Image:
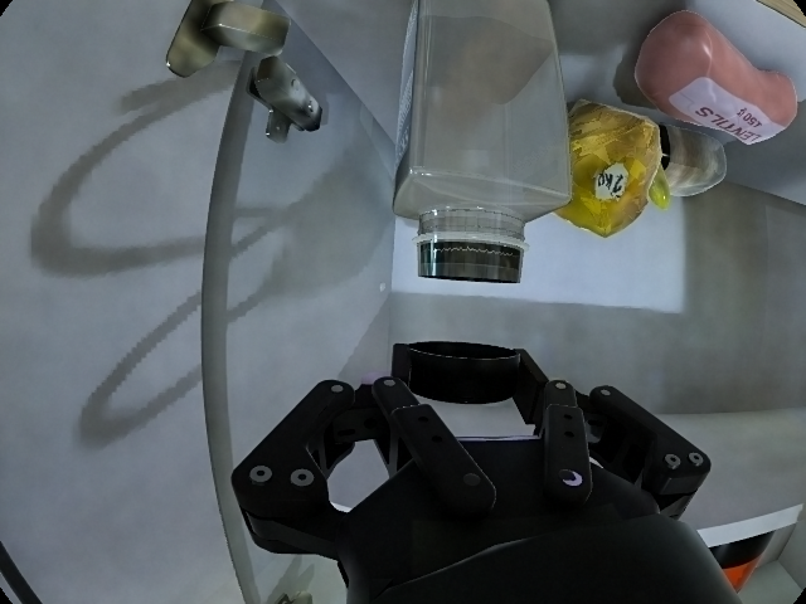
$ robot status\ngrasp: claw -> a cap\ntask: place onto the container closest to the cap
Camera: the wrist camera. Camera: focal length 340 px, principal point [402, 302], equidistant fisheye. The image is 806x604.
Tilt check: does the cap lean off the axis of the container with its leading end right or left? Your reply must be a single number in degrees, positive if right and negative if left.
0
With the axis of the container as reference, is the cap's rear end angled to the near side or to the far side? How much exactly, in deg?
Near side, 1 degree
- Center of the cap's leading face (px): [463, 348]
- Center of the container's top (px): [468, 279]
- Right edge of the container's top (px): [520, 283]
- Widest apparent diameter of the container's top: 103 px
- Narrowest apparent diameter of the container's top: 4 px
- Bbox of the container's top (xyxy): [417, 275, 520, 283]
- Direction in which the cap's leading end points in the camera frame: [0.06, -1.00, -0.01]
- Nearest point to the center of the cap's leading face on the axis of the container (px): [464, 348]
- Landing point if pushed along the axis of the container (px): [468, 279]
